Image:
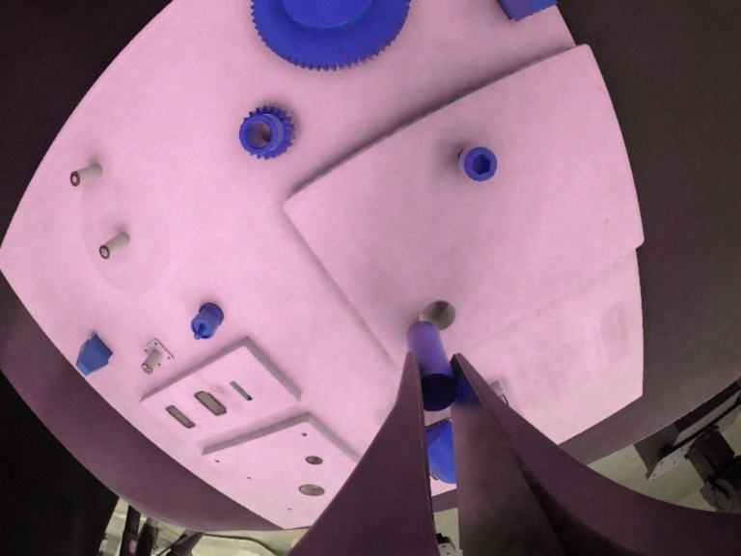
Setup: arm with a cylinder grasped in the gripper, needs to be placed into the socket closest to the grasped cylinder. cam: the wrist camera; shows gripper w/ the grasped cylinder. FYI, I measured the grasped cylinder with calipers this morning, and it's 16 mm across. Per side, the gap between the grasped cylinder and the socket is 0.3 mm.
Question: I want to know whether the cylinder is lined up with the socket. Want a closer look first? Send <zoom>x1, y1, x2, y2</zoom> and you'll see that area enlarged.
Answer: <zoom>300, 280, 500, 480</zoom>
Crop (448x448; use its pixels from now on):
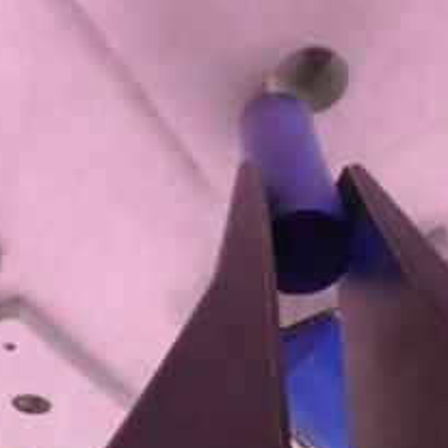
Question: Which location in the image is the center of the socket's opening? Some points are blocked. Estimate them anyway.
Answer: (309, 81)
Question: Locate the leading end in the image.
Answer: (274, 126)
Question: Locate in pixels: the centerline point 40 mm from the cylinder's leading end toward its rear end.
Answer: (297, 225)
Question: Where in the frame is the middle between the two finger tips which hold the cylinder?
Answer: (293, 174)
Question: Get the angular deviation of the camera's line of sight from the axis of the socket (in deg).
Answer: 35.2°
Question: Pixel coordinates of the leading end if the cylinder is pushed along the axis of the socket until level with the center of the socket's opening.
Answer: (271, 112)
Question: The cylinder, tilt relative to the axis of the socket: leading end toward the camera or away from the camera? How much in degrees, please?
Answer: Away, 13.1°
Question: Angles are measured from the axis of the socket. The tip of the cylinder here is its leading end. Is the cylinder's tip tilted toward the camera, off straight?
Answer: No.
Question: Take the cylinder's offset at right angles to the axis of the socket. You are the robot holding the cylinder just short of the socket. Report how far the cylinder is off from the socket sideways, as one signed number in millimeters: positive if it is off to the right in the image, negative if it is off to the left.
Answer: -9.5 mm
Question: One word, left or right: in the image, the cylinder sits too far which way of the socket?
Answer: left
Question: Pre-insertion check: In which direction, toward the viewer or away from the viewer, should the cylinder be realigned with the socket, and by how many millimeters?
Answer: Toward the viewer, 5.1 mm
